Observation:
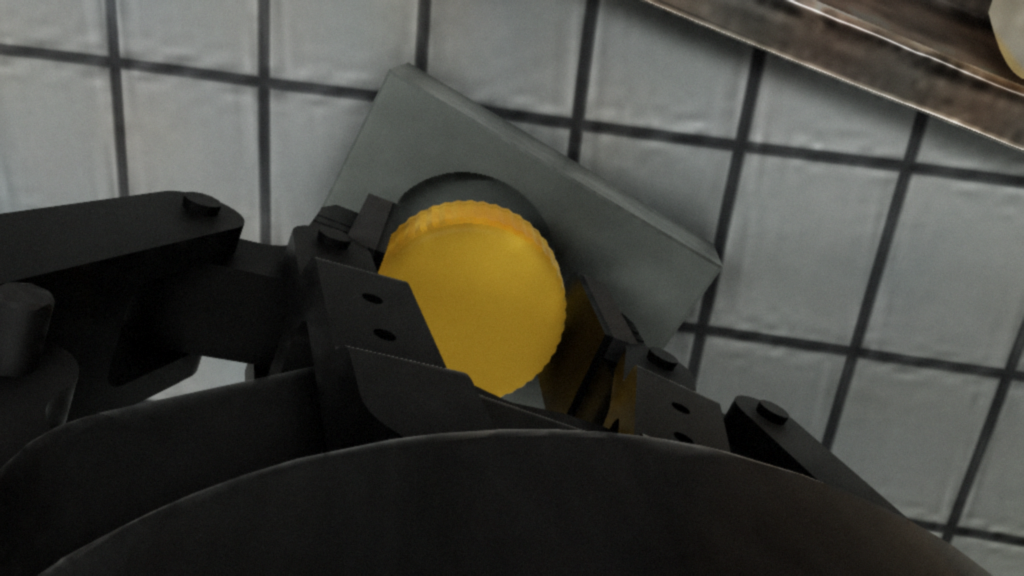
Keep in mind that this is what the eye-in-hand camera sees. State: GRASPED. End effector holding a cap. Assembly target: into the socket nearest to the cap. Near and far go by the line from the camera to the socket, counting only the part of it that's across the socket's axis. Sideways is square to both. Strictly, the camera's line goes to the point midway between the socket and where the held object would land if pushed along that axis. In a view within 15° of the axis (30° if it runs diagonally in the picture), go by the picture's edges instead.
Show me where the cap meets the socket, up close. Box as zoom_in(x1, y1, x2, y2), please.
zoom_in(300, 20, 720, 440)
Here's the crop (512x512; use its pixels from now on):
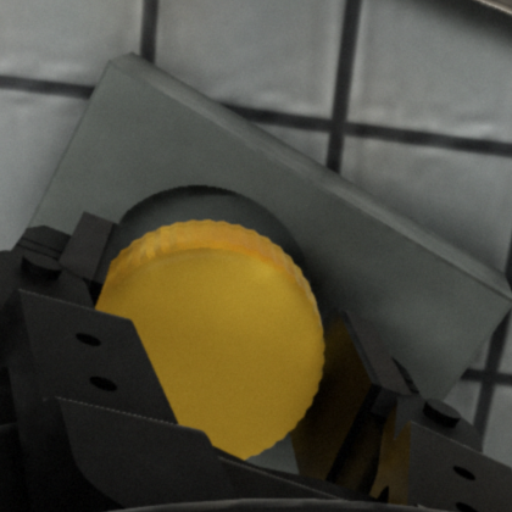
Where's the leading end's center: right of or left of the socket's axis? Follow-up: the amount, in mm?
3.3 mm right
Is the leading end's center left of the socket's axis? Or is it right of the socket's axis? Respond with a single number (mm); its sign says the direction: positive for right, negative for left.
3.3
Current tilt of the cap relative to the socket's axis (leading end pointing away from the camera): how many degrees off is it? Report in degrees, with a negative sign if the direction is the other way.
5
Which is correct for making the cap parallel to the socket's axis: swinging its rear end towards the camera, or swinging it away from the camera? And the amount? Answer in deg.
5° away
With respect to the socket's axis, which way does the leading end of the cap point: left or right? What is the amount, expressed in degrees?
9° left
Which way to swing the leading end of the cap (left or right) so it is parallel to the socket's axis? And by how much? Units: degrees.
9° right
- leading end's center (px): (203, 332)
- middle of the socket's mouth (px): (201, 294)
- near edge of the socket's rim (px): (249, 197)
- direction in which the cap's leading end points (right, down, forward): [-0.07, -0.34, 0.94]
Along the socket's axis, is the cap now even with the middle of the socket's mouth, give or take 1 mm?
no
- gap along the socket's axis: 18.9 mm
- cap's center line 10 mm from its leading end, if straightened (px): (193, 354)
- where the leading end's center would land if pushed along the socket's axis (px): (219, 297)
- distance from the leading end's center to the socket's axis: 3.4 mm
